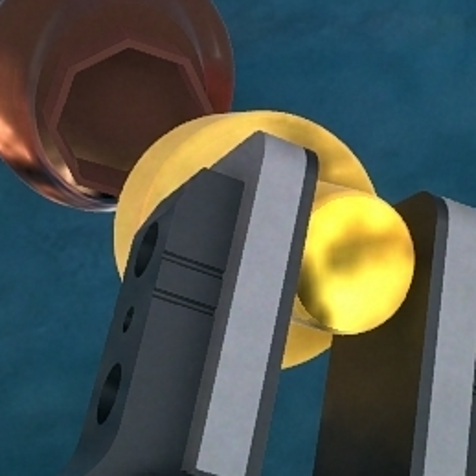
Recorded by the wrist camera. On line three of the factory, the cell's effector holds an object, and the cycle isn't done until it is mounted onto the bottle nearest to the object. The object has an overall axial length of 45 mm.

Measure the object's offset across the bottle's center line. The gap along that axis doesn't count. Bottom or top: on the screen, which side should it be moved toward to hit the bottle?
top

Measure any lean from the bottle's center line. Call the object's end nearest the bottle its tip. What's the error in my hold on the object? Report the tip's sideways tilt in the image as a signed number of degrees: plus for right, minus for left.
-6°

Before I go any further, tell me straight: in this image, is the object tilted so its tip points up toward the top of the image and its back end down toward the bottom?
No

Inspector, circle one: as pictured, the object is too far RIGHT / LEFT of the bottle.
Right

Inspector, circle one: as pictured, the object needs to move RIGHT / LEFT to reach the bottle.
Left

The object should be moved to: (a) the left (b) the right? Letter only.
a
